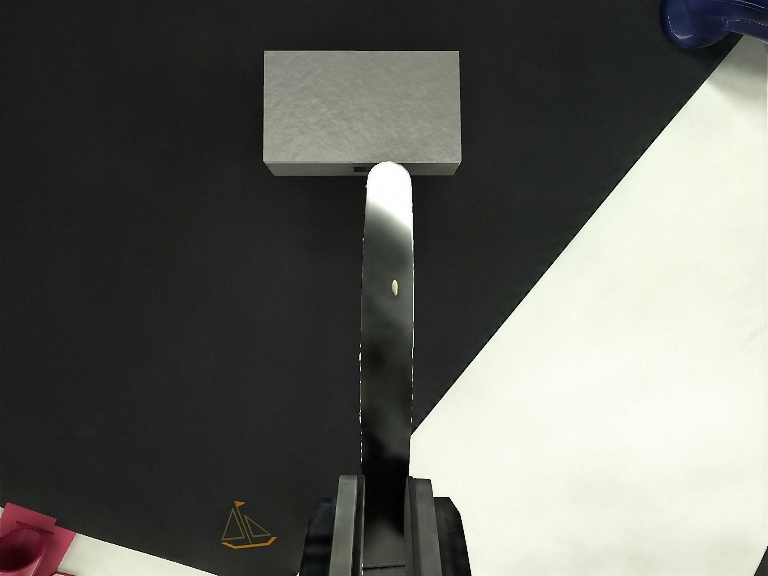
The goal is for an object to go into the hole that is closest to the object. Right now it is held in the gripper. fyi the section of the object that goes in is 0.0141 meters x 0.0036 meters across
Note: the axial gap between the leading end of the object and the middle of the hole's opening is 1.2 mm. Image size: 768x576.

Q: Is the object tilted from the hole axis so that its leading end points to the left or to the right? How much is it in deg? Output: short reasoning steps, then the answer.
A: Leading end at (388, 163)
50 mm back along its center line: (387, 343)
If it were straight, that would be at (390, 345)
The difference has a component of 3.2 px to the left
At about 3.63 px/mm, that's 3.2 / 3.63 = 0.9 mm
Its rear end leans asin(0.9 / 50) = 1° that way, so its leading end points to the right
Answer: right, 1°

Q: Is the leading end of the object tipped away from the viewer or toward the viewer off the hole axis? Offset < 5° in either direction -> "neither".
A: toward

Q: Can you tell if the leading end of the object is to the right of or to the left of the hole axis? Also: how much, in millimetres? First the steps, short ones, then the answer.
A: Leading end at (388, 163), hole at (378, 169)
Gap along the axis ≈ 1.2 mm
Pushed straight in, it lands at (388, 159)
Its miss has a component of 10.1 px to the right
Scale that way ≈ 3.49 px/mm
Offset = 10.1 / 3.49 = 2.9 mm
Answer: right, 2.9 mm

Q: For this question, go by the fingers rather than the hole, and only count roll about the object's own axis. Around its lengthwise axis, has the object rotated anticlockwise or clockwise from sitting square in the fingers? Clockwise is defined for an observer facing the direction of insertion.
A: clockwise

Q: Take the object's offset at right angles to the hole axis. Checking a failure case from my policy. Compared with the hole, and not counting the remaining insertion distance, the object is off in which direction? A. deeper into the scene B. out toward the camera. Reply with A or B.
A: B

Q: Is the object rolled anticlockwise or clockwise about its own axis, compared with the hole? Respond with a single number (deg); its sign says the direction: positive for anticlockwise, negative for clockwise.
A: -6

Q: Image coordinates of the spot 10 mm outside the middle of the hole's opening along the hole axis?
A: (379, 202)

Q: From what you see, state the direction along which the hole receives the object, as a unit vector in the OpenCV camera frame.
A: [-0.01, -1.00, 0.06]

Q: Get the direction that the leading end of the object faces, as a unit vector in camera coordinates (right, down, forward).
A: [0.01, -1.00, -0.04]

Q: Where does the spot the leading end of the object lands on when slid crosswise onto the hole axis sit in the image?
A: (378, 173)
